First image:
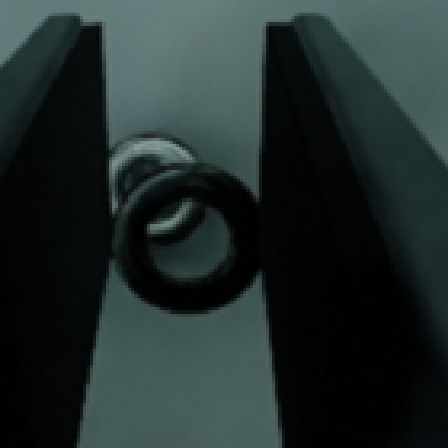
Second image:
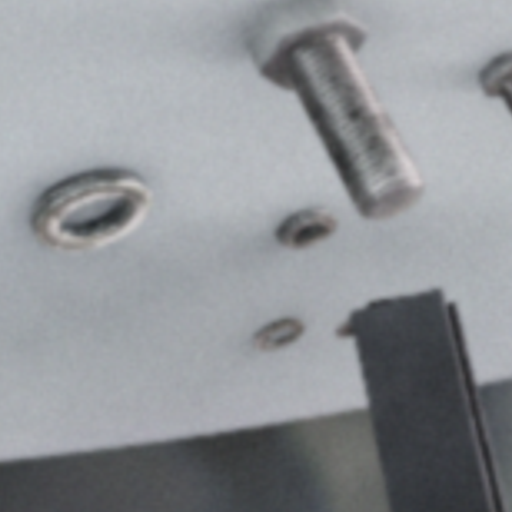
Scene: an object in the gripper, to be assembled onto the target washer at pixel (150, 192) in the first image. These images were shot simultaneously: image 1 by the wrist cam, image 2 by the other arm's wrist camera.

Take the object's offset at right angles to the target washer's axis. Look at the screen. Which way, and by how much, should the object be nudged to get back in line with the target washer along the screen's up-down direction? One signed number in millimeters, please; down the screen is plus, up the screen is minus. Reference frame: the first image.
+1 mm
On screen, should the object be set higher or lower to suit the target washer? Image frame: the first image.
lower
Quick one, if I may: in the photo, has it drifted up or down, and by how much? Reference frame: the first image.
Up, 1 mm
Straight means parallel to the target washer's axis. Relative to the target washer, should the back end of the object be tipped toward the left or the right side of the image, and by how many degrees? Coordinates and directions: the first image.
Toward the left side, 10 degrees
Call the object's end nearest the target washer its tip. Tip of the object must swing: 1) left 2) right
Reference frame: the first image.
2
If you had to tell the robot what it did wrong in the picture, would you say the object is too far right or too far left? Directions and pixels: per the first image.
I'd say it's too far right.
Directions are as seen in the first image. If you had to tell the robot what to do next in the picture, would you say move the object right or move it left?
I'd say move it left.
